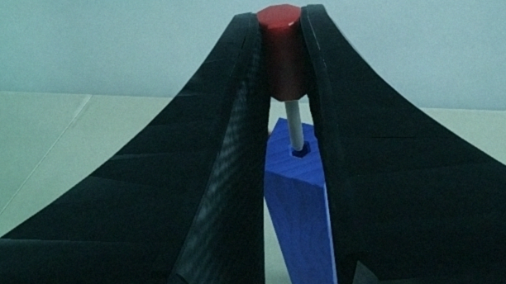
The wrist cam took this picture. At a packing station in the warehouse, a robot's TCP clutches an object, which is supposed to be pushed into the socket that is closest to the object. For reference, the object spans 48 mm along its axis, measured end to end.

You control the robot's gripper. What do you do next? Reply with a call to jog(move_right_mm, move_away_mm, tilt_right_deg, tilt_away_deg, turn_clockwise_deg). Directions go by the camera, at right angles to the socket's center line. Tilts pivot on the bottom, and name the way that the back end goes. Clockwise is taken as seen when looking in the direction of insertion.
jog(0.4, 3.4, -1, -9, 0)
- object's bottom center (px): (298, 149)
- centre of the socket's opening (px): (299, 148)
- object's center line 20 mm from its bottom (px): (291, 100)
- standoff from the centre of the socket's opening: 4.8 mm
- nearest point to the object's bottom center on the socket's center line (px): (298, 140)
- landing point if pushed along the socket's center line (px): (299, 157)
